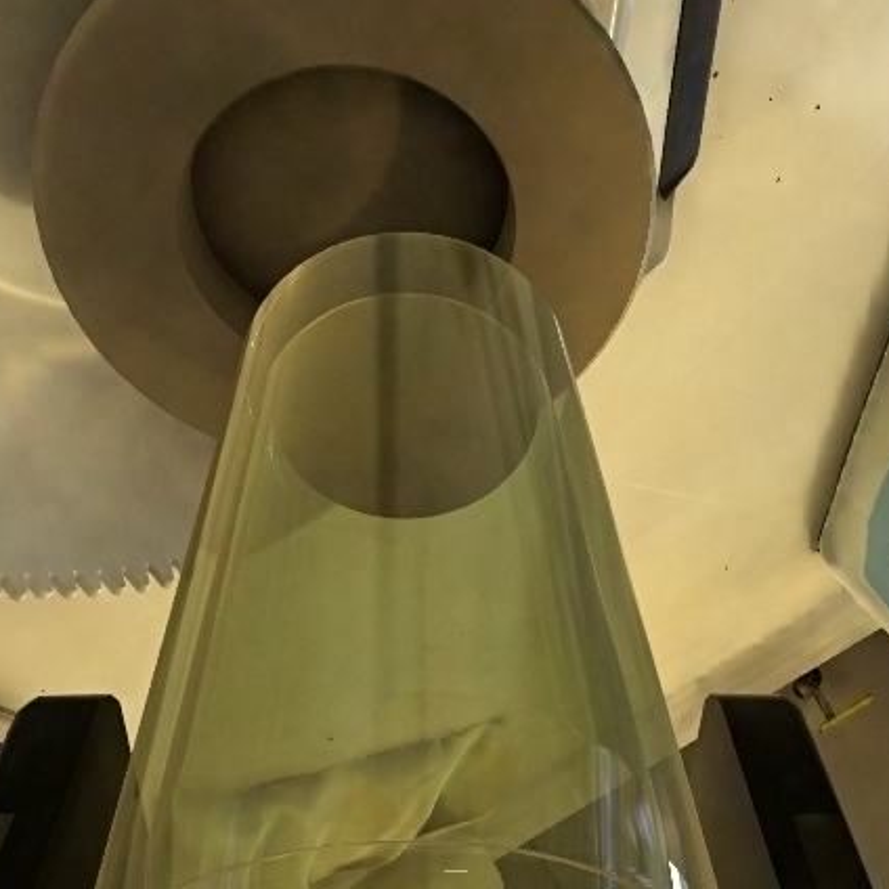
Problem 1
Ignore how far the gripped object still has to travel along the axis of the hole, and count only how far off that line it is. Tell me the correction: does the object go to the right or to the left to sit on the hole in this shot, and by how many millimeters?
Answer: To the left, 8.6 millimeters
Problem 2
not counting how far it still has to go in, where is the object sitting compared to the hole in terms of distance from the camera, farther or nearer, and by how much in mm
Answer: farther, 17.0 mm
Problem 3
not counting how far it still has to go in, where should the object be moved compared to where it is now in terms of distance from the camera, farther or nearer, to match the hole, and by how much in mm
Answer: nearer, 17.0 mm
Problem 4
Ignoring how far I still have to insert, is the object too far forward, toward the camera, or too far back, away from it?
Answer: It's too far back.
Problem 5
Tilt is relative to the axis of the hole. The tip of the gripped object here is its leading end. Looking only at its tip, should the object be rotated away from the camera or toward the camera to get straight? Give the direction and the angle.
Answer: Toward the camera, 4°
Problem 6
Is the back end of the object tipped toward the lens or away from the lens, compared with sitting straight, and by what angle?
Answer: Toward the lens, 4°
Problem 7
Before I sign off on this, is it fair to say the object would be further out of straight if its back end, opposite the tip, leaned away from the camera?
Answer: No
